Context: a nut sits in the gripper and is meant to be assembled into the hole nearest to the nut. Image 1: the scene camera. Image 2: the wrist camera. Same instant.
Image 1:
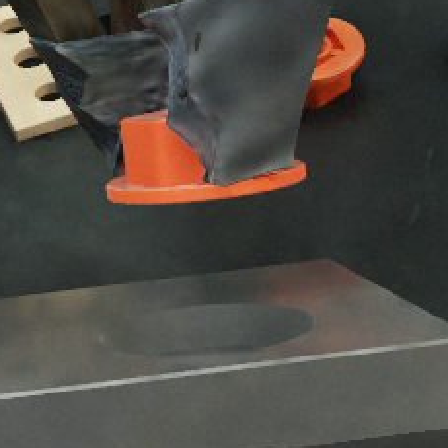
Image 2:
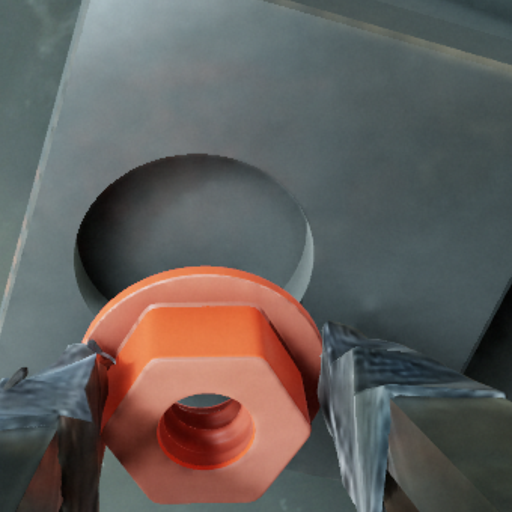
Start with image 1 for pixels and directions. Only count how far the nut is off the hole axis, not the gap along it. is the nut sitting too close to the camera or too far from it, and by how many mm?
too far from the camera, 1 mm
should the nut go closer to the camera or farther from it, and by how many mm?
closer to the camera, 1 mm
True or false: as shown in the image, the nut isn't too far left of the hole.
True
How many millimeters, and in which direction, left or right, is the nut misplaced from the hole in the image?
2 mm, right
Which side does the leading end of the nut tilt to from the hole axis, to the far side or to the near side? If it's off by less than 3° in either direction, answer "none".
none
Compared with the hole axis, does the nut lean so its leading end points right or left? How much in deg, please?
Right, 1°
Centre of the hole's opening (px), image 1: (206, 327)
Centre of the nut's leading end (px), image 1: (205, 188)
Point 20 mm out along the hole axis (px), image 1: (195, 216)
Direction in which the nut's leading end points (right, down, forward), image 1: [0.13, 0.98, 0.14]
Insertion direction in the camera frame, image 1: [0.11, 0.98, 0.13]
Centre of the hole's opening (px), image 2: (194, 262)
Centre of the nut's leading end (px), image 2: (201, 370)
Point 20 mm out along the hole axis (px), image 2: (200, 336)
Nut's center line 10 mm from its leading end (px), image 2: (205, 415)
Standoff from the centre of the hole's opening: 24 mm
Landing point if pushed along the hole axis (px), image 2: (194, 275)
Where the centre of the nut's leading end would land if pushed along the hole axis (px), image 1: (218, 325)
